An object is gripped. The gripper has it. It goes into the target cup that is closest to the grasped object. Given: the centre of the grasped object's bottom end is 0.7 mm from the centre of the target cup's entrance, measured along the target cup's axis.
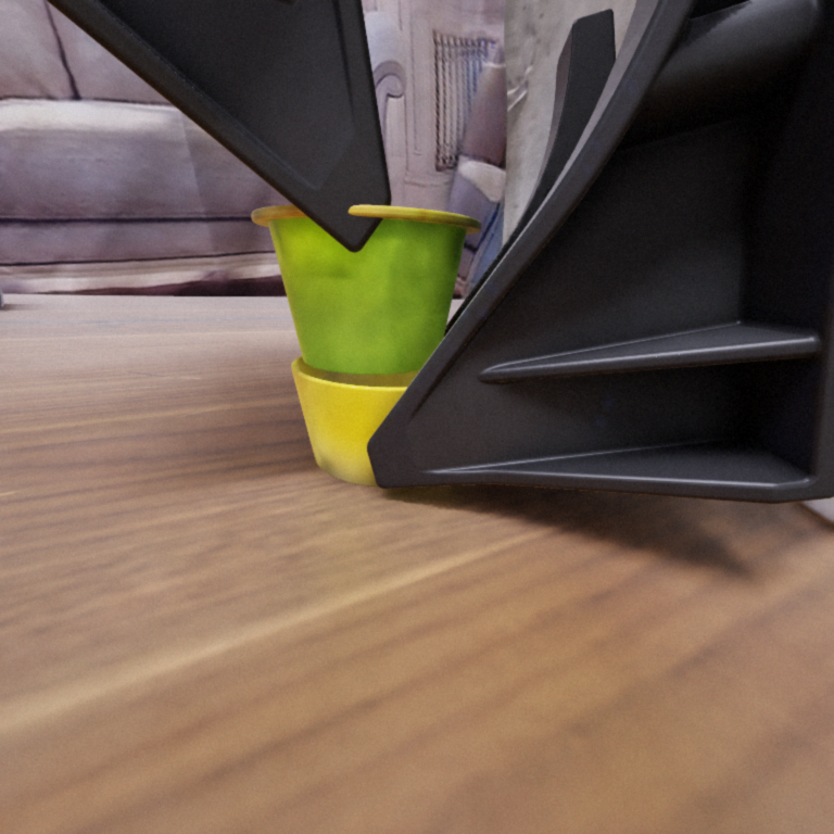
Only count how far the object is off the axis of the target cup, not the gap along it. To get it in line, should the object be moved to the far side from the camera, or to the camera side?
To the camera side, 3 mm.
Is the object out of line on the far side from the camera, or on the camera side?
On the far side from the camera, 3 mm.
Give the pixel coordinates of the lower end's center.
[372, 357]
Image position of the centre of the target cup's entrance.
[386, 362]
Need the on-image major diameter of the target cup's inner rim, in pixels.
177 px
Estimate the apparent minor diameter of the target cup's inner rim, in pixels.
42 px
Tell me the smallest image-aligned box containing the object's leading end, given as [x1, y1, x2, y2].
[302, 344, 439, 375]
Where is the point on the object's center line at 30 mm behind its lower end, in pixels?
[370, 244]
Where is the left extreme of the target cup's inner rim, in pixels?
[297, 360]
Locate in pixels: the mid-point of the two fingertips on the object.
[379, 238]
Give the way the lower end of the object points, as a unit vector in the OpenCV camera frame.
[-0.03, 0.93, 0.37]
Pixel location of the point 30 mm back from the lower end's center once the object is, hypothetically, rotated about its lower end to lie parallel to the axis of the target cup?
[372, 244]
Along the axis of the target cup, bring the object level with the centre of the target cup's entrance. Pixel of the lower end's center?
[372, 359]
